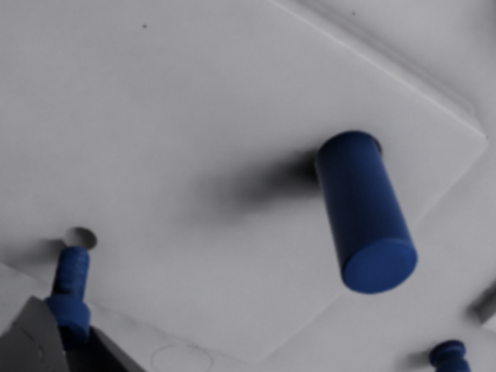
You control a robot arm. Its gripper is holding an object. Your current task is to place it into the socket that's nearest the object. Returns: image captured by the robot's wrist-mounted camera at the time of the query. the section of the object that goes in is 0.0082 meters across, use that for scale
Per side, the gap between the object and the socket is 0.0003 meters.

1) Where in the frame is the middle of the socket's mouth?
(79, 239)
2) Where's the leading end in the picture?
(75, 256)
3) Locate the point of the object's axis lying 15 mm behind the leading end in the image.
(67, 296)
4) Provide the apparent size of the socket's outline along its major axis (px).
33
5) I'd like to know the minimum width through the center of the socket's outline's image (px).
23
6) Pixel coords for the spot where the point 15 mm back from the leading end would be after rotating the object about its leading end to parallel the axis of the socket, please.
(64, 298)
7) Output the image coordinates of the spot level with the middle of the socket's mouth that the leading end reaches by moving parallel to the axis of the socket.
(77, 245)
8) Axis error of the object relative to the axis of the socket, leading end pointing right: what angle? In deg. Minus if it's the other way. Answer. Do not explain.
-2
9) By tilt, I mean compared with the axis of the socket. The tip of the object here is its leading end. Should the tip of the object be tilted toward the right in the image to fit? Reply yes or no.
yes
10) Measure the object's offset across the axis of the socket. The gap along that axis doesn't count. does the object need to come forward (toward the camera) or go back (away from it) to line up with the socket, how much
forward, 2.5 mm
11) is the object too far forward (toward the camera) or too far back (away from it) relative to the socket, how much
too far back, 2.5 mm
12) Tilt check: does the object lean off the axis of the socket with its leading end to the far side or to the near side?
far side
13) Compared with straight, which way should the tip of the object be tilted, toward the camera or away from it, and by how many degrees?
Toward the camera, 4°
